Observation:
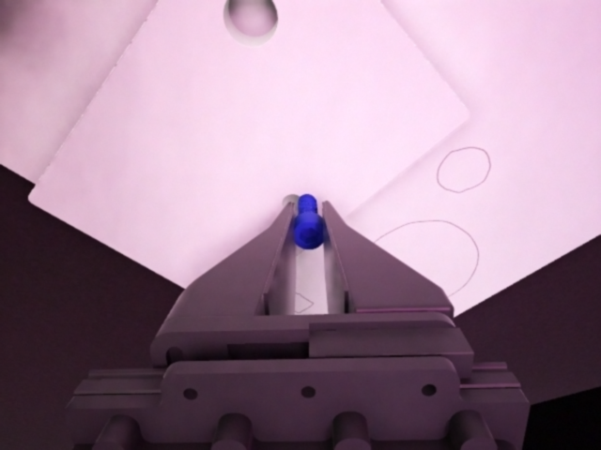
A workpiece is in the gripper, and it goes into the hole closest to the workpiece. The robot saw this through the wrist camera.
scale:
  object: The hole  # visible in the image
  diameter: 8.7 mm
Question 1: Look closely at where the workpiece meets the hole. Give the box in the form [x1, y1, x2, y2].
[260, 160, 360, 260]
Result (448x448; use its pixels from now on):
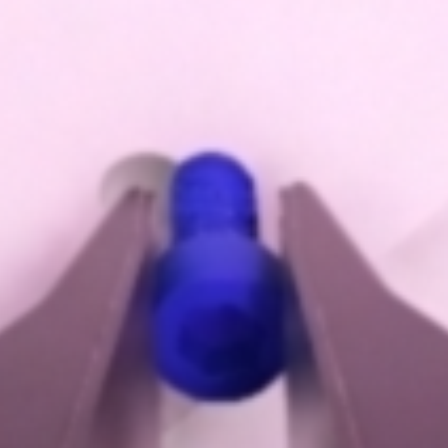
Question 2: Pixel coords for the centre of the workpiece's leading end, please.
(212, 188)
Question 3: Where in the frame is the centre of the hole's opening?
(146, 193)
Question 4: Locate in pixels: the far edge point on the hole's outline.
(148, 231)
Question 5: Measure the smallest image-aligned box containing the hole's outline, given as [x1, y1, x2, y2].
[100, 154, 192, 230]
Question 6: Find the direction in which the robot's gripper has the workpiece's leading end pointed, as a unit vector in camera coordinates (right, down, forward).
[-0.01, -0.50, 0.87]
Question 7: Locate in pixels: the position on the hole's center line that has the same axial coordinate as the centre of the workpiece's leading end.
(146, 200)
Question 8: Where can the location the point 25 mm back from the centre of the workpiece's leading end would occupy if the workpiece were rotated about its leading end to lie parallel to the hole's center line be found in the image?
(224, 357)
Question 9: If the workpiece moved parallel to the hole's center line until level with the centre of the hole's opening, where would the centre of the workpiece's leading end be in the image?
(212, 181)
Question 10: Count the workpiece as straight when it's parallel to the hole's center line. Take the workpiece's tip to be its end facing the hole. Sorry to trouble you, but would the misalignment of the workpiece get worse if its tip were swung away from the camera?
Yes
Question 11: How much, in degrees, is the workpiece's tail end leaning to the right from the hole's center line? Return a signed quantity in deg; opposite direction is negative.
-1
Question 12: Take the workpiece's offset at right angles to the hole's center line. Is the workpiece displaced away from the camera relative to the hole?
No
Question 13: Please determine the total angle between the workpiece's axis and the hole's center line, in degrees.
8 deg
